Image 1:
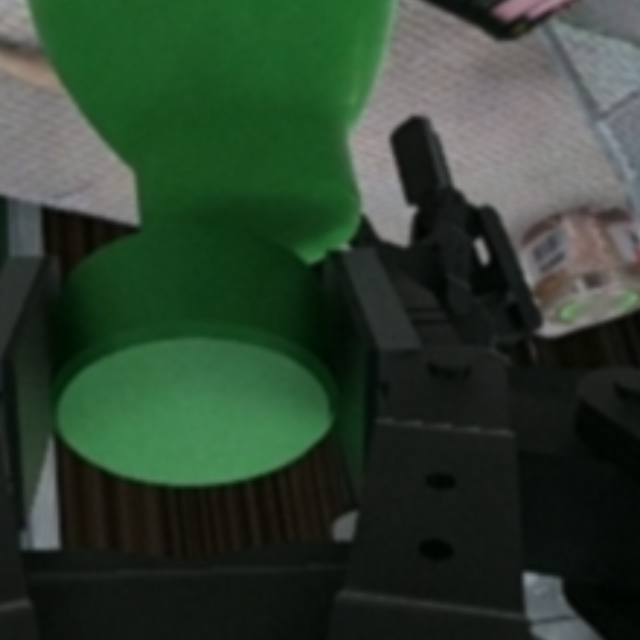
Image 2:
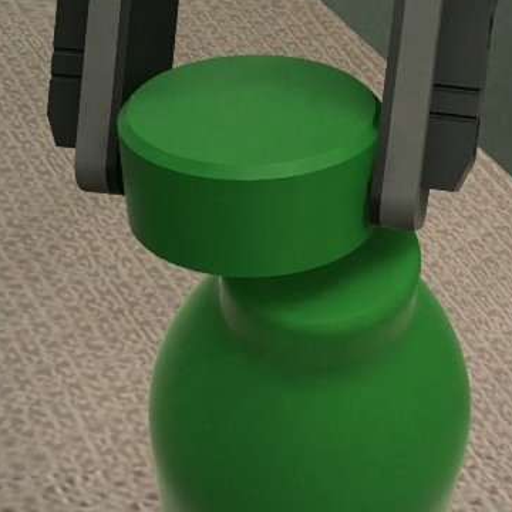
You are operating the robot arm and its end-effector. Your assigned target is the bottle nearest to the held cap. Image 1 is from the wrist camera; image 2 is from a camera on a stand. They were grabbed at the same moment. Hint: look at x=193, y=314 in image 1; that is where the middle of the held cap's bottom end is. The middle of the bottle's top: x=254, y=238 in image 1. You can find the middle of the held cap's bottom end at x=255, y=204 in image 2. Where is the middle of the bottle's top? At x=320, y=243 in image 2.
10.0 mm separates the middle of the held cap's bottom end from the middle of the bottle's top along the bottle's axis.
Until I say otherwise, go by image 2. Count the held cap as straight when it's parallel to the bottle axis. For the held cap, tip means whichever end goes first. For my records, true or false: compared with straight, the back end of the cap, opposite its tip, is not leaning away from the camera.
False

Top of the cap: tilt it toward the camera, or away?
Toward

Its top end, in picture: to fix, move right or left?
right

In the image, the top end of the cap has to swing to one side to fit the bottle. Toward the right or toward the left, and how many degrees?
Toward the right, 2°

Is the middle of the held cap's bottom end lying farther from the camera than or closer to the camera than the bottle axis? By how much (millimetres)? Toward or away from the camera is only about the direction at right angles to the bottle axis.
0.5 mm closer
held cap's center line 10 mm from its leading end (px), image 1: x=193, y=371
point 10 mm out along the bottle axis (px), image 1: x=263, y=299
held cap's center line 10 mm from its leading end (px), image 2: x=253, y=148
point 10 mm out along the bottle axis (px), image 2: x=323, y=204
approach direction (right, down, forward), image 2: [-0.05, 0.64, 0.77]
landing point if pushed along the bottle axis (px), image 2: x=255, y=244
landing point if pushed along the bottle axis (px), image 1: x=185, y=253

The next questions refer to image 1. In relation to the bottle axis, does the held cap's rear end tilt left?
yes

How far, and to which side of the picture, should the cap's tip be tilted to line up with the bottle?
5° to the left

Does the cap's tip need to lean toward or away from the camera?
It needs to lean toward the camera.

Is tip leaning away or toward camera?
away
